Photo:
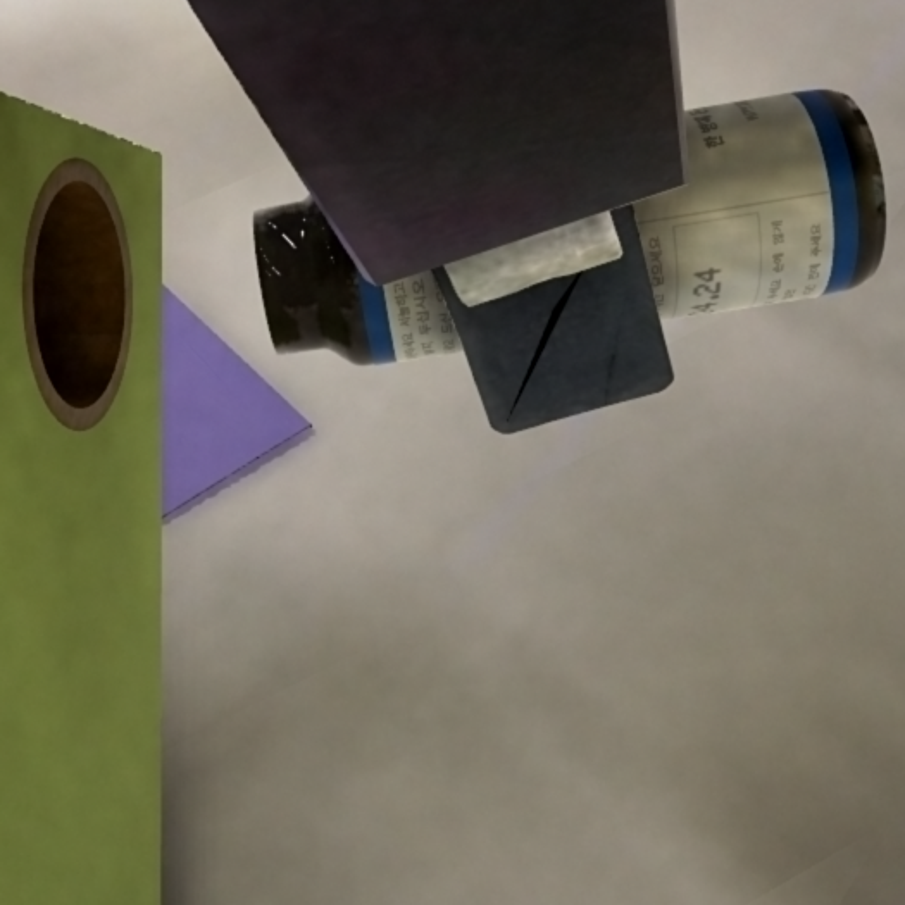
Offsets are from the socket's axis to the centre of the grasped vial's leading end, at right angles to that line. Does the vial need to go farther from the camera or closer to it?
Closer to the camera, by 1.1 mm.

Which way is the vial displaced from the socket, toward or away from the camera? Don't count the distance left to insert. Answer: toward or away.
away

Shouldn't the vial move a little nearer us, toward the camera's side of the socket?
Yes

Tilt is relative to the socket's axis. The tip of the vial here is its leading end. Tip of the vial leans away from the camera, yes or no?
No

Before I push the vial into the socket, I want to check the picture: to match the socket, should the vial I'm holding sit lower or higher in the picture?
lower

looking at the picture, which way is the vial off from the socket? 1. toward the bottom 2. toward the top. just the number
2

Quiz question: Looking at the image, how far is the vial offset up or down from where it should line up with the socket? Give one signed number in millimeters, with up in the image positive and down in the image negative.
+1.3 mm

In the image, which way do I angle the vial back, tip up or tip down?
Tip up
